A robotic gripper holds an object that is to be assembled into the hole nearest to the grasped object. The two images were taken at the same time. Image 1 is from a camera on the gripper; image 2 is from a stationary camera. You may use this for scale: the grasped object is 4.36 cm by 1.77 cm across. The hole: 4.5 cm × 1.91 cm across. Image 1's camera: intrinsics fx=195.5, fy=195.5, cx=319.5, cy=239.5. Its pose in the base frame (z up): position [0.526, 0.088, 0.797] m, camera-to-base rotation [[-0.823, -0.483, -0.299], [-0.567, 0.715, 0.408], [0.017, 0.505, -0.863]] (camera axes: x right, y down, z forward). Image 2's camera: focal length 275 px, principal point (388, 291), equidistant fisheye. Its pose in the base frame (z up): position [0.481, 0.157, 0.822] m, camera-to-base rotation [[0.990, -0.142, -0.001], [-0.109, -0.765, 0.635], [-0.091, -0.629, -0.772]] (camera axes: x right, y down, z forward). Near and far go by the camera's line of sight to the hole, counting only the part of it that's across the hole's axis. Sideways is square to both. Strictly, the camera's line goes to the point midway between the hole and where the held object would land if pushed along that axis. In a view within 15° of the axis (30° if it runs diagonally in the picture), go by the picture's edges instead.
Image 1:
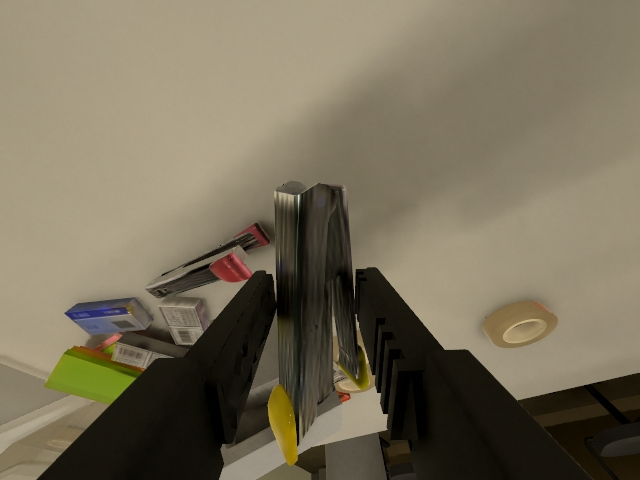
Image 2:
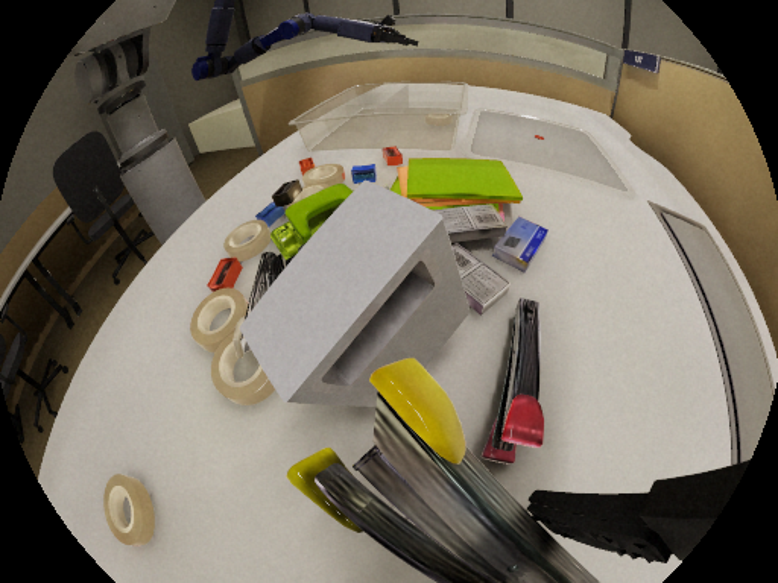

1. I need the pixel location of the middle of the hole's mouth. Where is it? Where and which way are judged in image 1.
(272, 401)
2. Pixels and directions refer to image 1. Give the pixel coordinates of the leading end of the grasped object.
(322, 401)
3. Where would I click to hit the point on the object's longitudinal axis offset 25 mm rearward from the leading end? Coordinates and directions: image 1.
(320, 361)
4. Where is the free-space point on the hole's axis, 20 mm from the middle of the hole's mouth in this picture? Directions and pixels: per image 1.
(265, 381)
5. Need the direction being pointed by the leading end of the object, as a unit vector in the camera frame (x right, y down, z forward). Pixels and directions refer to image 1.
[0.04, 0.93, 0.37]
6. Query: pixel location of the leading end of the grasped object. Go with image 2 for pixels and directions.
(342, 421)
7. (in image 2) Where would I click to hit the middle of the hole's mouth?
(381, 329)
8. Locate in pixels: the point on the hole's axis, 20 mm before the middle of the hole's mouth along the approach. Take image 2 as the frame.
(431, 373)
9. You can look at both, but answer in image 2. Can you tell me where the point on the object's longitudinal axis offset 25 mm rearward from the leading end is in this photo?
(416, 497)
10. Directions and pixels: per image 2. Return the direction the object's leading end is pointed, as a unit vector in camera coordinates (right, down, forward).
[-0.68, -0.62, 0.39]
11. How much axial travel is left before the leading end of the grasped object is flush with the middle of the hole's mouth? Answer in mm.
15.6 mm
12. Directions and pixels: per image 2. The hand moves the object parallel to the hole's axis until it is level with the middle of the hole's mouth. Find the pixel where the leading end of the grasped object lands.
(305, 376)
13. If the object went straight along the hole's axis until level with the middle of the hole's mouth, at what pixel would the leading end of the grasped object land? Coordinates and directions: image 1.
(323, 416)
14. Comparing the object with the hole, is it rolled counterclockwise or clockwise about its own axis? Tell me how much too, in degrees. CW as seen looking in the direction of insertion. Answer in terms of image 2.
15° counterclockwise
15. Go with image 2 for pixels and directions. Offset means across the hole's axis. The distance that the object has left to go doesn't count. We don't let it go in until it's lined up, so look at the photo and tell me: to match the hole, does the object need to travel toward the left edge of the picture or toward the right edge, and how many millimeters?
Toward the right edge, 24.5 mm
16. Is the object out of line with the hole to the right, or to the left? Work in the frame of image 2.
left
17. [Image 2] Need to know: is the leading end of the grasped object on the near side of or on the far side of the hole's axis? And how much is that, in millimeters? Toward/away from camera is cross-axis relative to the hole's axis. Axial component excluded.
10.3 mm to the near side
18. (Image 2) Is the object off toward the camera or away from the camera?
toward the camera
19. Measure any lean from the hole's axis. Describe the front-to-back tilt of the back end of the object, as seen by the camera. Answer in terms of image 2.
Leaning away from the camera
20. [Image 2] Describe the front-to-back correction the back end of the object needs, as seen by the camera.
Leaning toward the camera
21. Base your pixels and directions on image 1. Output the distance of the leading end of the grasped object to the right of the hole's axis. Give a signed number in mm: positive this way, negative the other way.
+21.9
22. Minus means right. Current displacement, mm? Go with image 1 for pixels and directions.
-21.9 mm
